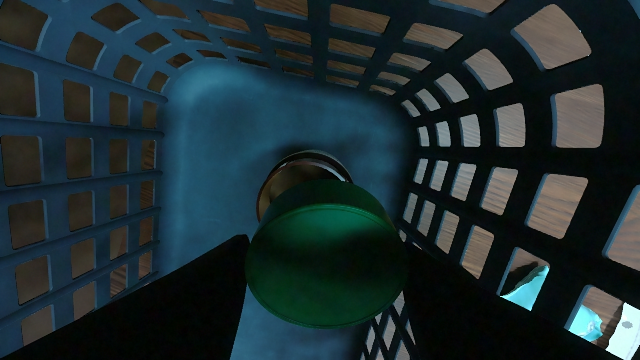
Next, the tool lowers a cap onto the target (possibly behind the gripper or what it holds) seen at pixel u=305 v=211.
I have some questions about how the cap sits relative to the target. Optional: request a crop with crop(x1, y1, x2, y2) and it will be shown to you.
crop(230, 120, 460, 350)
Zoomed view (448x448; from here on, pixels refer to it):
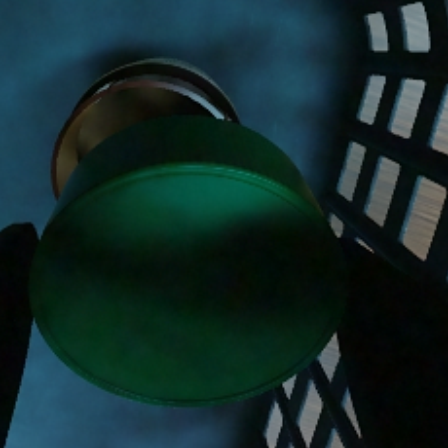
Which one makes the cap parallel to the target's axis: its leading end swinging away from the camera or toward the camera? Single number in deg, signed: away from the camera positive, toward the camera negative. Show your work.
Leading end at [185, 233]
20 mm back along its center line: [187, 293]
If it were straight, that would be at [185, 279]
The difference has a component of 14.3 px away from the camera
At about 4.16 px/mm, that's 14.3 / 4.16 = 3.4 mm
Its back end leans asin(3.4 / 20) = 10° that way, so its leading end points toward the camera
Final answer: +10
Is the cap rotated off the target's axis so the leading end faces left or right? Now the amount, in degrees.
Left, 3°
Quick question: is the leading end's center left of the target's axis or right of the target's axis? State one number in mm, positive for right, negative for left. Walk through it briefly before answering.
Leading end at [185, 233], target at [147, 177]
Gap along the axis ≈ 16.0 mm
Pushed straight on, it lands at [185, 208]
Its miss has a component of 42.0 px right
Scale that way ≈ 3.28 px/mm
Offset = 42.0 / 3.28 = 12.8 mm
Final answer: +12.8
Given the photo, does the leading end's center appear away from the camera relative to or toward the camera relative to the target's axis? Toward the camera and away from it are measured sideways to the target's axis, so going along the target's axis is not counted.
Away
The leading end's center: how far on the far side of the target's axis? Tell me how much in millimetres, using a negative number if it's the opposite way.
+8.1
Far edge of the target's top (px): [136, 265]
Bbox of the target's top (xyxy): [51, 80, 245, 266]
